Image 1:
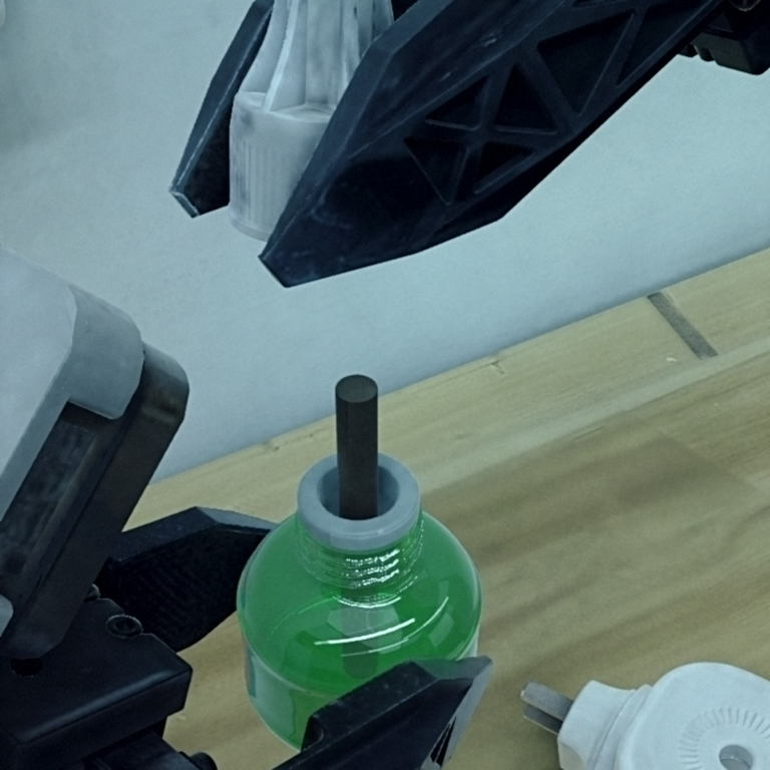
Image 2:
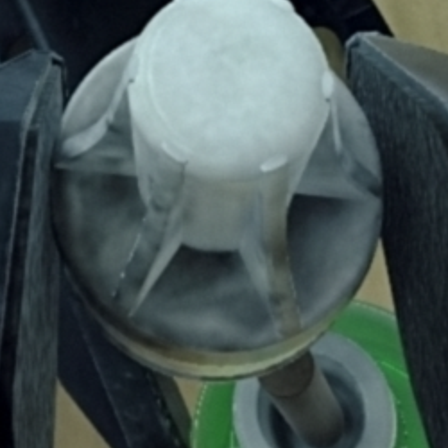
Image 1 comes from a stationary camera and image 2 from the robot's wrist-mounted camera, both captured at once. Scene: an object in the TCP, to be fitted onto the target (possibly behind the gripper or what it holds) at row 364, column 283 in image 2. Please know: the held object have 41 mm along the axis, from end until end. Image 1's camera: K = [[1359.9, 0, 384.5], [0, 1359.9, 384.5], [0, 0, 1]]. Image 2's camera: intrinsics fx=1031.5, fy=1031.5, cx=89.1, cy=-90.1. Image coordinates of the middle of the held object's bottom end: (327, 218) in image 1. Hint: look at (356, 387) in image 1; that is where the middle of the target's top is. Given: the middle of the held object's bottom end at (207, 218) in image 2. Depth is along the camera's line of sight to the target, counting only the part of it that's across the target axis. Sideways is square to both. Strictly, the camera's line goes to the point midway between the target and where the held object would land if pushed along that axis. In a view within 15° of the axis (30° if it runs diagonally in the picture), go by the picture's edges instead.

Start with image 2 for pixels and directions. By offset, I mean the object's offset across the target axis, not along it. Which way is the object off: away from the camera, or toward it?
away

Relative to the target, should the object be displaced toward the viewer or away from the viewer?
Toward the viewer

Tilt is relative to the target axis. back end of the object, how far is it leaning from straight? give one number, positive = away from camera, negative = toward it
-14.7°

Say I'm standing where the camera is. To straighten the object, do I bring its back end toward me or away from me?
Away

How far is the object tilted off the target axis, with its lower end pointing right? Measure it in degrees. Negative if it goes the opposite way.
-7.3

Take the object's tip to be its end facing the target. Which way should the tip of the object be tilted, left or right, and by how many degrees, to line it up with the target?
Right, 7.3 degrees
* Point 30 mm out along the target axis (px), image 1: (352, 230)
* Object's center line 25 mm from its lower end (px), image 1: (332, 39)
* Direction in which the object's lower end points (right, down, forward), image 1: [-0.04, 0.91, 0.41]
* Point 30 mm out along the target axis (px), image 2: (235, 281)
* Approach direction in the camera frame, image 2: [0.29, 0.59, 0.75]
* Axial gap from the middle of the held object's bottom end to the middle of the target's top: 34.3 mm
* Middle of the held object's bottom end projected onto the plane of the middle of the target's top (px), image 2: (267, 324)
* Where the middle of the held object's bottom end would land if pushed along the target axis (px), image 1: (334, 401)

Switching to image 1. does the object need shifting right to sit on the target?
yes

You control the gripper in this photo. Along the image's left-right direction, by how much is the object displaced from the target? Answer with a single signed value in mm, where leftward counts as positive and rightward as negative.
+3.6 mm
